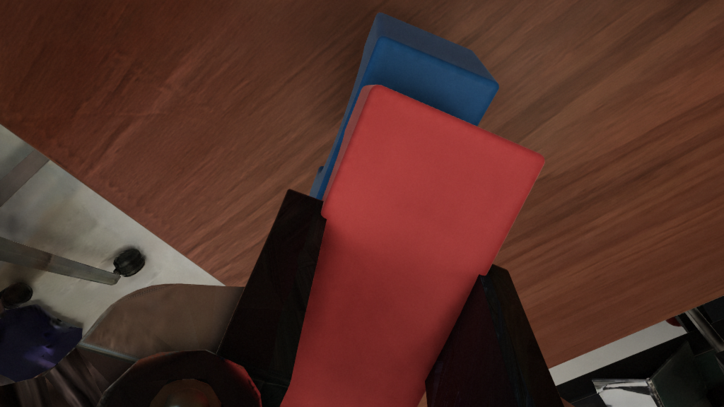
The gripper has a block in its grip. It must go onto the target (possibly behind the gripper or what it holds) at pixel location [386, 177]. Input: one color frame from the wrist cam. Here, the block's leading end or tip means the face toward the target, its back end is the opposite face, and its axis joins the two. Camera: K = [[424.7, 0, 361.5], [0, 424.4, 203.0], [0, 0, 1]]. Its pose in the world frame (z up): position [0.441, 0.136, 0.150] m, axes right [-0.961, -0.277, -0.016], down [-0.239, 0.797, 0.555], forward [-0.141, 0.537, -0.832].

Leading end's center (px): (372, 233)
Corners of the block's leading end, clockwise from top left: (363, 83), (487, 136), (379, 358), (268, 322)
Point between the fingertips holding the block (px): (380, 266)
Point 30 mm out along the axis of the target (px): (391, 258)
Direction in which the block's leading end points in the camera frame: [-0.05, -0.27, 0.96]
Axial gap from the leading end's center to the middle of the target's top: 13 mm
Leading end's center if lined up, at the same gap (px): (388, 206)
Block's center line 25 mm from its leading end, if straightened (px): (373, 318)
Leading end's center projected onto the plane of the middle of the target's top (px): (372, 202)

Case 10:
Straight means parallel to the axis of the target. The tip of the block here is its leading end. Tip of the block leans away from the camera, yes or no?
Yes

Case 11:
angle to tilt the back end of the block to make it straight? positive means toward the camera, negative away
-18°

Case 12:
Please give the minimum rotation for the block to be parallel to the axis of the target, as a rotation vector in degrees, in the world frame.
[-19, -1, 0]

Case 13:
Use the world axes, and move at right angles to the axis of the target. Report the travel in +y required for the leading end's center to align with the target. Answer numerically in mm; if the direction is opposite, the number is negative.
-8

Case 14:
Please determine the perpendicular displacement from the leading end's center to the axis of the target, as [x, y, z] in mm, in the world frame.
[-1.2, -8.2, 0.0]

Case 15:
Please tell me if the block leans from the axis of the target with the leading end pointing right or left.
Left

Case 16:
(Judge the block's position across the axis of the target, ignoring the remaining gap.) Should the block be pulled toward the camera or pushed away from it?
pulled

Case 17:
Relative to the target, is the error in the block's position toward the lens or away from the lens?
Away from the lens

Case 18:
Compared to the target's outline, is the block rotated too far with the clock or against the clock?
with
